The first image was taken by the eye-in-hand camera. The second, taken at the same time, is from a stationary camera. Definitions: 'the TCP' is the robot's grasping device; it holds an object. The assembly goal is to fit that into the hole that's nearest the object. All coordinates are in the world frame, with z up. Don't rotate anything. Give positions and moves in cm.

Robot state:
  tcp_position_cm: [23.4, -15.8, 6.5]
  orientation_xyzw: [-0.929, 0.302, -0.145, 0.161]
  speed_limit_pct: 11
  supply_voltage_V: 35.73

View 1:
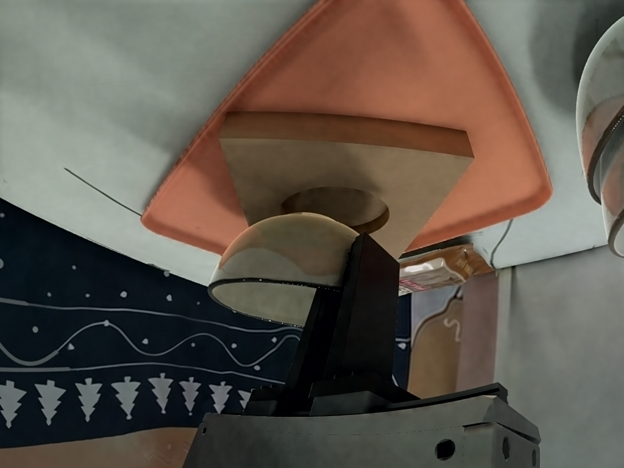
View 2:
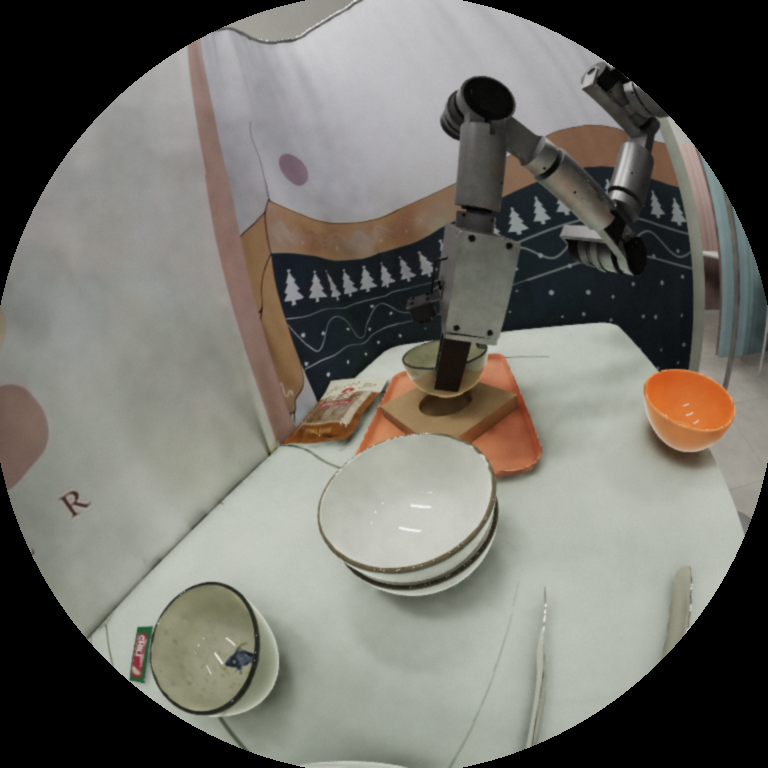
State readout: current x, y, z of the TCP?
[23.4, -15.8, 6.5]
